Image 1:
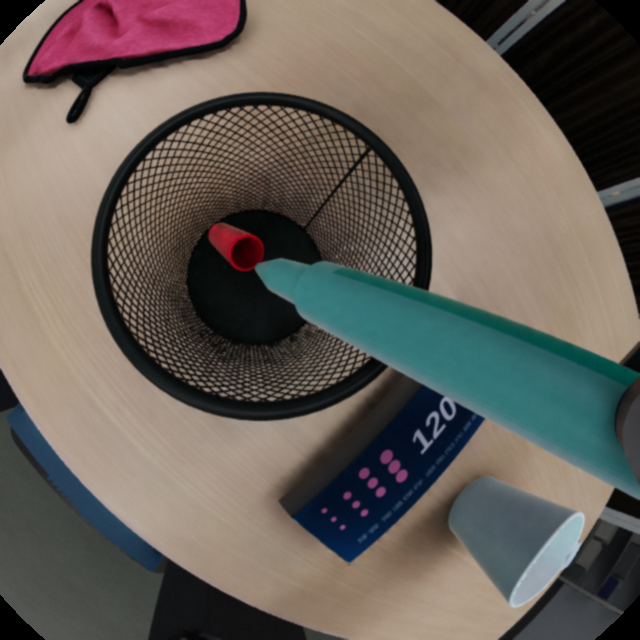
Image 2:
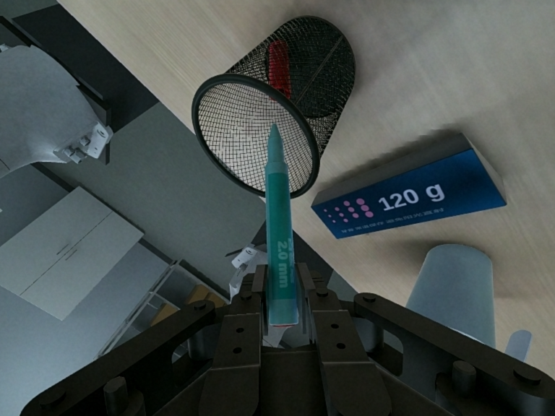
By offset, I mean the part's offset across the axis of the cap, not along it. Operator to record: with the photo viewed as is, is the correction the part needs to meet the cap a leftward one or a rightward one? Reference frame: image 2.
Rightward
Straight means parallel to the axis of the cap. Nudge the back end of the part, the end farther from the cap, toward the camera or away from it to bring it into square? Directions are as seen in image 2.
Away from it
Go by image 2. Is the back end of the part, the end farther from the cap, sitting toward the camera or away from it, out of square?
Toward the camera
